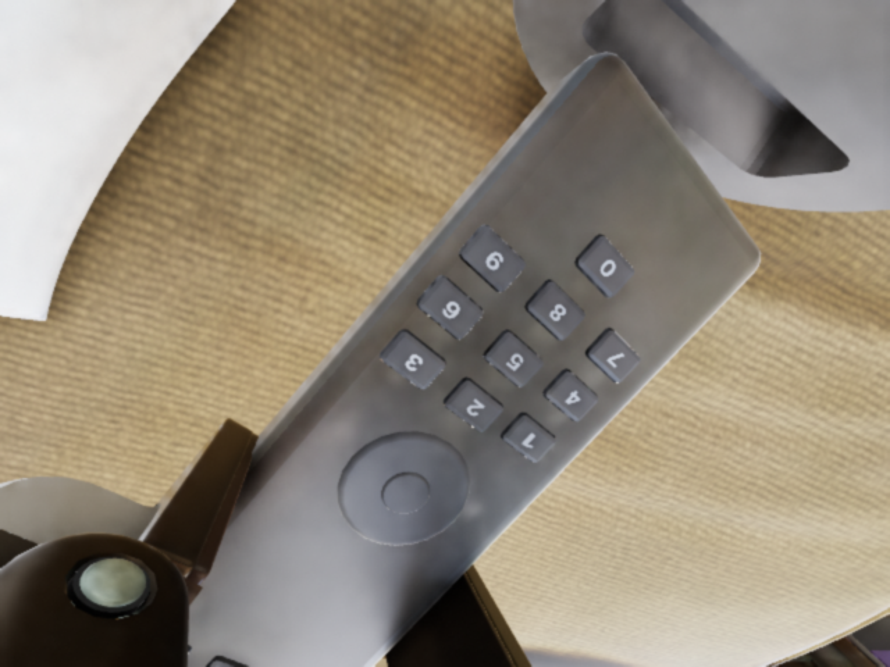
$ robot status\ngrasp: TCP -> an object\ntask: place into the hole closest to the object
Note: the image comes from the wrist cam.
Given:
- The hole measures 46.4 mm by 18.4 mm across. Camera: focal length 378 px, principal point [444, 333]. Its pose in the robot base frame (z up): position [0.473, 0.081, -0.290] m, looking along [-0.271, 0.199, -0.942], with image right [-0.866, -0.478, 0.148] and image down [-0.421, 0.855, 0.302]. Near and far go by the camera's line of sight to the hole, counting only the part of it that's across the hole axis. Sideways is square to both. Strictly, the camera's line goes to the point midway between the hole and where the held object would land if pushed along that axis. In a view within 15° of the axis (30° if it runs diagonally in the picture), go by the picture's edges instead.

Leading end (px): [668, 165]
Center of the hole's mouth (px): [711, 98]
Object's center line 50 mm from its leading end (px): [470, 385]
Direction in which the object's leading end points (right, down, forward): [0.66, -0.75, -0.10]
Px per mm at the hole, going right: 6.6
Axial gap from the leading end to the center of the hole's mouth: 11 mm
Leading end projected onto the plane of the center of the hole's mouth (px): [710, 98]
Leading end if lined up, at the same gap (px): [669, 165]
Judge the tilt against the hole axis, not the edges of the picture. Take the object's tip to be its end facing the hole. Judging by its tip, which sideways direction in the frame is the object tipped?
Right
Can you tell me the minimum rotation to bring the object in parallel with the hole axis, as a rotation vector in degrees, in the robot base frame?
[-2, 0, 13]
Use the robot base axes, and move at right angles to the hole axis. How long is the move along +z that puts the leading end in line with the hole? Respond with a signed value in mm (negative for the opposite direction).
0
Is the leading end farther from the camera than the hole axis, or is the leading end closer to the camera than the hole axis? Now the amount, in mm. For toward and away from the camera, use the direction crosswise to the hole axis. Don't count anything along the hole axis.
0 mm
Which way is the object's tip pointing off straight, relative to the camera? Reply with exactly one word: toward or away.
away
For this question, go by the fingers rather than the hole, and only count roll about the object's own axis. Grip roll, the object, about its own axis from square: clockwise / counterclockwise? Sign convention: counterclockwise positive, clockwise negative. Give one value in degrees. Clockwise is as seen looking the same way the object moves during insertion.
1.1
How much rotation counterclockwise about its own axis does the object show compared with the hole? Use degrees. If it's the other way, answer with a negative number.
-0.2
